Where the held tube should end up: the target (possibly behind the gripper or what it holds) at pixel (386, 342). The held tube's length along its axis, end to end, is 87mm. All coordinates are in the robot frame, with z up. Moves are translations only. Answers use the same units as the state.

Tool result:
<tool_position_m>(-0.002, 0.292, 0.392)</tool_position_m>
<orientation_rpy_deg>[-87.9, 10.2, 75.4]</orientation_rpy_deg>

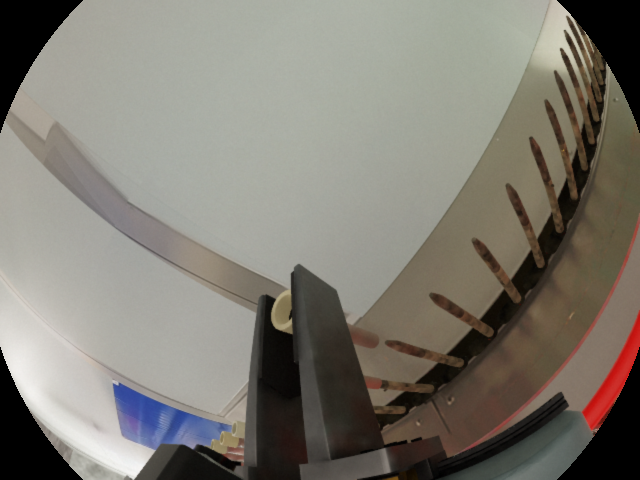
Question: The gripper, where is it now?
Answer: (-0.002, 0.292, 0.392)
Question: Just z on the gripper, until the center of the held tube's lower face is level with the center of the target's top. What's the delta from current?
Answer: (0.000, 0.000, -0.015)
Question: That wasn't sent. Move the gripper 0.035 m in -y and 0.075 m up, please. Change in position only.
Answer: (0.000, -0.035, 0.075)
